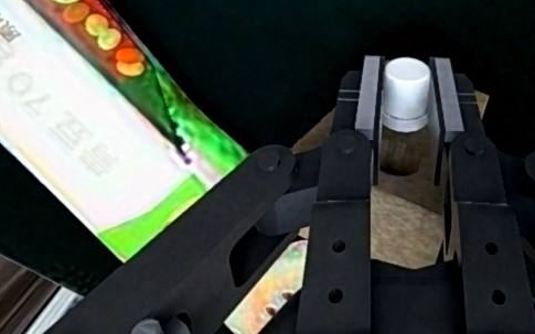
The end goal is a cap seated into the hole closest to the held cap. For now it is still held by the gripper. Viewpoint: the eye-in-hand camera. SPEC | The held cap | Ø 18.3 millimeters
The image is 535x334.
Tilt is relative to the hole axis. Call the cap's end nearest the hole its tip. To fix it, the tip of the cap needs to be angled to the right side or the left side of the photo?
It needs to be angled to the left side.
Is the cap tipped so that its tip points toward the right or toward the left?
Its tip points toward the right.
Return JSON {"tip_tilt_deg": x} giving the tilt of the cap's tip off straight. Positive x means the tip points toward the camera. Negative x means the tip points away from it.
{"tip_tilt_deg": -11}
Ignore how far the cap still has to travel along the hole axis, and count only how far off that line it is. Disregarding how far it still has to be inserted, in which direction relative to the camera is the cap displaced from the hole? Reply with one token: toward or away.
away
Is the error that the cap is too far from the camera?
Yes
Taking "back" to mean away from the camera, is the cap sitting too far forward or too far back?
too far back
